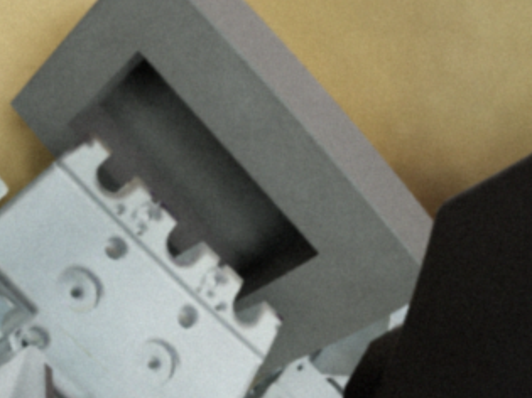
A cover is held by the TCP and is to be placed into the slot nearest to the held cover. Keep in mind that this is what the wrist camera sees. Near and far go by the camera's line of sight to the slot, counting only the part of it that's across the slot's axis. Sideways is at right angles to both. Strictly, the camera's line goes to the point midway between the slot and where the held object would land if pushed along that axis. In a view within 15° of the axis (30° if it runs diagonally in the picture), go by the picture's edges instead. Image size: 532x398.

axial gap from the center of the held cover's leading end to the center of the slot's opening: 14.4 mm
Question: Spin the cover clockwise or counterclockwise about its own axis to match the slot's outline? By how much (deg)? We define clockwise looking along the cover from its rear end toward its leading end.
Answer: clockwise, 1°
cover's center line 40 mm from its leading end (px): (76, 351)
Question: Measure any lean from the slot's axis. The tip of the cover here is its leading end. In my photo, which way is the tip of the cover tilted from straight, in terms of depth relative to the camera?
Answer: Toward the camera
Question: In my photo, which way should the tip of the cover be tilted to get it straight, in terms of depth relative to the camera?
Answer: Away from the camera
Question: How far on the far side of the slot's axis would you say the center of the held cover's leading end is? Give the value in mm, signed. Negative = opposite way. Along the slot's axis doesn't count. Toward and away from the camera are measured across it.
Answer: +13.6
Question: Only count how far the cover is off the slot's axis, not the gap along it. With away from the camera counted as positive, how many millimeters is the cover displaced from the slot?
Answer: 13.6 mm
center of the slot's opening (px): (188, 188)
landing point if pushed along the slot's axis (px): (176, 225)
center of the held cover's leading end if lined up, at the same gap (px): (169, 212)
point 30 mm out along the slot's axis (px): (146, 241)
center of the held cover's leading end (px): (157, 250)
